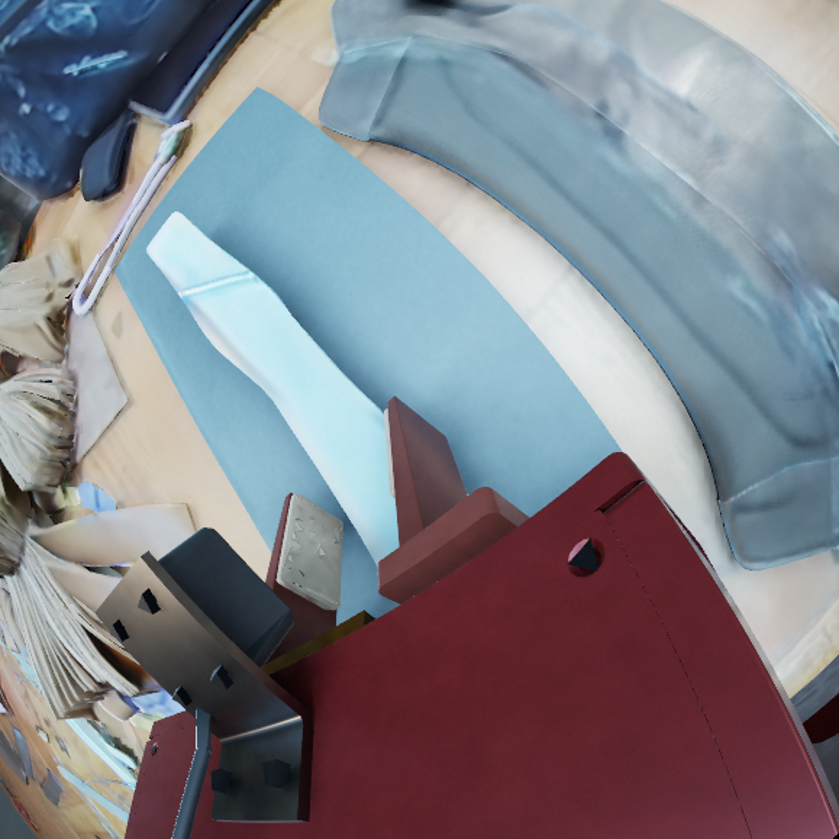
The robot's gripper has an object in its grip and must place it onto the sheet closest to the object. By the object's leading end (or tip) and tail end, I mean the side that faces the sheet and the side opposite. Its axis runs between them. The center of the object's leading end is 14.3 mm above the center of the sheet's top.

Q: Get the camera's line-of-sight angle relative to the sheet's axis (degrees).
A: 24.1°
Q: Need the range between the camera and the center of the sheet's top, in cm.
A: 16.5 cm
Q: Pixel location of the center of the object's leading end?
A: (340, 435)
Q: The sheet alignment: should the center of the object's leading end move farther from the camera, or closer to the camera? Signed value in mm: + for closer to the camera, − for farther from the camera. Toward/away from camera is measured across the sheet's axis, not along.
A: 4.4
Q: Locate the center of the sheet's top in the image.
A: (378, 473)
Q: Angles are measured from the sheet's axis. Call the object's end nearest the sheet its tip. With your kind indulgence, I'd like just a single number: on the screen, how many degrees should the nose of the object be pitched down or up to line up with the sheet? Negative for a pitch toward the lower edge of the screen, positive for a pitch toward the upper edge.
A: -7.7°
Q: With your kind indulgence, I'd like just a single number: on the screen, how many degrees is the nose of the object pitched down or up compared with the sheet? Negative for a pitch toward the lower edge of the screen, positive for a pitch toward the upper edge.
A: +7.7°
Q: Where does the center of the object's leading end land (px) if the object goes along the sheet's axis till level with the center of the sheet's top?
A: (358, 433)
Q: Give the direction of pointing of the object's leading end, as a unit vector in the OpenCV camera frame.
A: [0.39, -0.07, 0.92]
